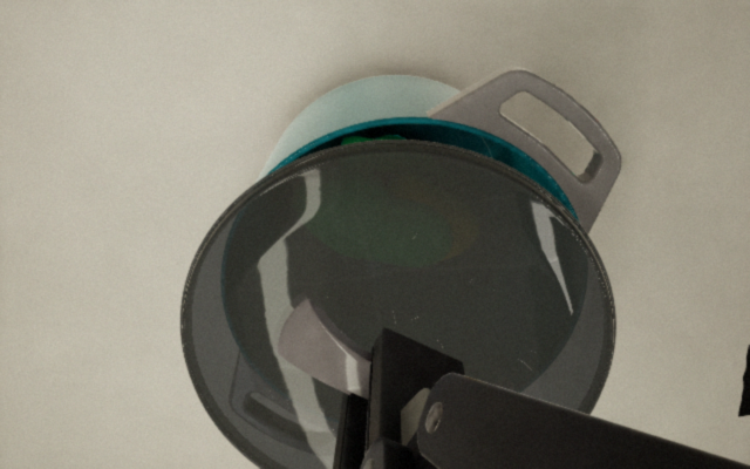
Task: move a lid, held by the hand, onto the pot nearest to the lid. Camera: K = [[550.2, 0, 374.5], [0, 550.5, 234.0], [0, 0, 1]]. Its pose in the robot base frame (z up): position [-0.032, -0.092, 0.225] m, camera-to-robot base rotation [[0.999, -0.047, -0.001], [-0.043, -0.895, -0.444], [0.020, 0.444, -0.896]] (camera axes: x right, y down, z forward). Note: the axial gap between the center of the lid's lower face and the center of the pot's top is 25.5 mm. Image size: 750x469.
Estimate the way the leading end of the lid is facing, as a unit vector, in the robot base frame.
[0.06, -0.05, -1.00]
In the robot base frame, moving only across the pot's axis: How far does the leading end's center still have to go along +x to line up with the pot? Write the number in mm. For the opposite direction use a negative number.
+4.5
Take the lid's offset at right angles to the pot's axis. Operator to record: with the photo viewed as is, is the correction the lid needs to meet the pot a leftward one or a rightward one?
Rightward
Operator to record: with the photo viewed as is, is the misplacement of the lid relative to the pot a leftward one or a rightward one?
Leftward
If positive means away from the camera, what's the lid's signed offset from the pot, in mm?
-1.8 mm
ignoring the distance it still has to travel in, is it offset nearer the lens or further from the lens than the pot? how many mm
nearer the lens, 1.8 mm
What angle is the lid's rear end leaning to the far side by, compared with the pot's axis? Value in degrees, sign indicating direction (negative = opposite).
-3
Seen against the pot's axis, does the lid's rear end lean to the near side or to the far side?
near side
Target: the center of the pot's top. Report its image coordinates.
(404, 298)
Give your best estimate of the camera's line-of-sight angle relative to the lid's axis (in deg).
35°
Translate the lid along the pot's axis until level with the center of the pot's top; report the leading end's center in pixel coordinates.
(390, 295)
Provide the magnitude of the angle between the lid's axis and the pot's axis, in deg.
4°
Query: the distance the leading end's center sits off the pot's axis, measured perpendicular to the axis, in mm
4.7 mm
